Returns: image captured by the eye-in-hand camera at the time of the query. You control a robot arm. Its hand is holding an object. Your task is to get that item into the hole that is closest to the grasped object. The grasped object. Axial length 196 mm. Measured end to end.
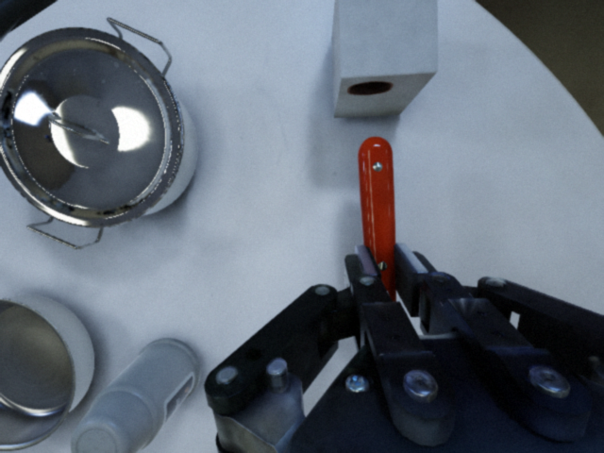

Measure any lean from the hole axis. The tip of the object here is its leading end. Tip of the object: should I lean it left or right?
Right.
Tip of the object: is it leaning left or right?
Left.
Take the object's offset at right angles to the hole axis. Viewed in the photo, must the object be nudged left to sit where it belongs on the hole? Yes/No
Yes
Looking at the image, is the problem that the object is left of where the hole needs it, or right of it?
It's right of it.
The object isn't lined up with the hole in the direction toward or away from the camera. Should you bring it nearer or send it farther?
Nearer
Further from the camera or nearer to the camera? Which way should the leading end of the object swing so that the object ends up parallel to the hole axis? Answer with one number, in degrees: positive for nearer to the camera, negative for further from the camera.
2
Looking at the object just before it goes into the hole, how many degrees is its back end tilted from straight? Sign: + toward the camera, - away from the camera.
+2°
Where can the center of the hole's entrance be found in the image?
(369,88)
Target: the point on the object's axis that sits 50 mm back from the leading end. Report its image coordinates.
(378,232)
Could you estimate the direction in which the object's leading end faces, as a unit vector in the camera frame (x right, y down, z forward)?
[-0.05, -1.00, -0.01]
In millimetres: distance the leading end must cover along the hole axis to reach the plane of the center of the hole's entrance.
23 mm
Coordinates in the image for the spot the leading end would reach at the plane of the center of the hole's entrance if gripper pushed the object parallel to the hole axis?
(372,92)
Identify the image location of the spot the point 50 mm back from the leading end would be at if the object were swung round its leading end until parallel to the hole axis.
(375,232)
